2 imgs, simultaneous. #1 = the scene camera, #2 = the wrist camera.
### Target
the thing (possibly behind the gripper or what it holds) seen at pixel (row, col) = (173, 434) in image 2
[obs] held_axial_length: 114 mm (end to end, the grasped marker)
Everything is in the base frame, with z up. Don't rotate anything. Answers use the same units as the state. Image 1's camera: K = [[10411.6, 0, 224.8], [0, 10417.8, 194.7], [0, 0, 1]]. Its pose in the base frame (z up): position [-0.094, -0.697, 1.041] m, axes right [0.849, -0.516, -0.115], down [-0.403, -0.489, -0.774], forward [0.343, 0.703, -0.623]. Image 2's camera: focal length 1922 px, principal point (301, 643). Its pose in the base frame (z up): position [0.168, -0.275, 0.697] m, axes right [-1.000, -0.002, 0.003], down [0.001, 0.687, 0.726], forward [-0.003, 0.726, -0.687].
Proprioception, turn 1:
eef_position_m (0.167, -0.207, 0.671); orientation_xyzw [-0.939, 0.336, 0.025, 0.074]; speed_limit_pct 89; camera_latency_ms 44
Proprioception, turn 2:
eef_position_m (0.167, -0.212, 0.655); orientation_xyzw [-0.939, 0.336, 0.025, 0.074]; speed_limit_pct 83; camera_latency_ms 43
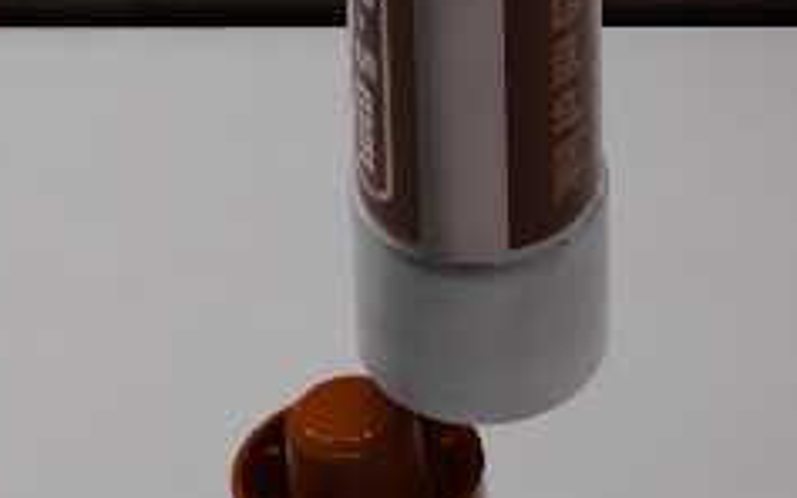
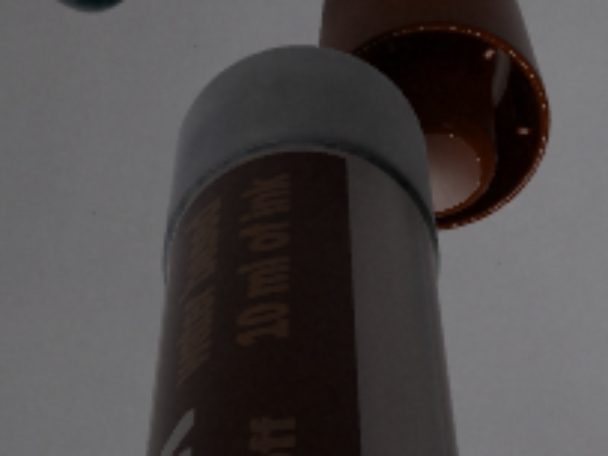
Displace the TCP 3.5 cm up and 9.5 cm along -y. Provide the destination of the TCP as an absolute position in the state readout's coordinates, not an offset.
(0.167, -0.307, 0.690)
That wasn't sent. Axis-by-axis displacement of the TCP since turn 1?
(0.000, -0.005, -0.016)
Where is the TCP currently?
(0.167, -0.212, 0.655)
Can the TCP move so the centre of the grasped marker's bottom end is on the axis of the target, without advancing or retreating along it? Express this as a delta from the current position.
(-0.010, 0.003, 0.000)
